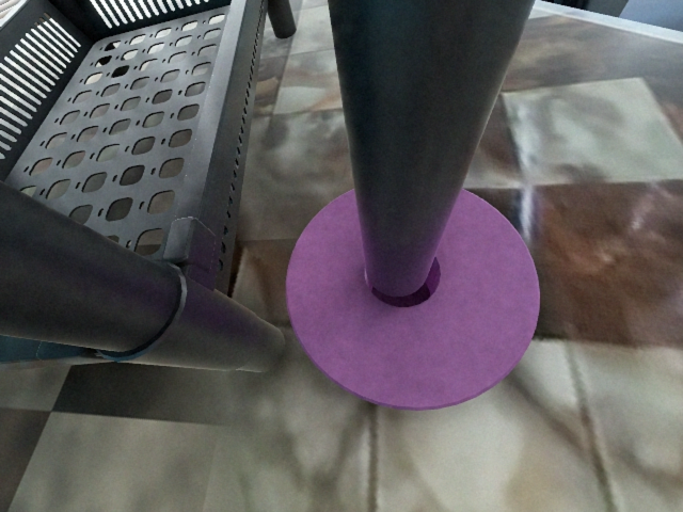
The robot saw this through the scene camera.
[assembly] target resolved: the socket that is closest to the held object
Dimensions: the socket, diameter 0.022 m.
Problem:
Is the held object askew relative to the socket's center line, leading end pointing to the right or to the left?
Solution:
left

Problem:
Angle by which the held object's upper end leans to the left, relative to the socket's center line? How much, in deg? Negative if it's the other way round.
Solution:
-2.3

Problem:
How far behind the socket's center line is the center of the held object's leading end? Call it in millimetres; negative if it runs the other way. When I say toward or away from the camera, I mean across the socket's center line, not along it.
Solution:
-0.3
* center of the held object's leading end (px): x=396, y=267
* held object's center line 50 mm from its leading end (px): x=414, y=108
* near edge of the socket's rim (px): x=400, y=307
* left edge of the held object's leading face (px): x=365, y=265
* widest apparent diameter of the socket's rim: 76 px
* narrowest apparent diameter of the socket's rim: 69 px
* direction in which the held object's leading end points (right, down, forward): [0.13, 0.44, 0.89]
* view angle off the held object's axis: 23.7°
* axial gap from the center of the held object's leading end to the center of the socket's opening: 3.2 mm
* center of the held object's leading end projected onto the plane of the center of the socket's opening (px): x=396, y=271
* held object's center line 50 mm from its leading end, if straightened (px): x=397, y=109
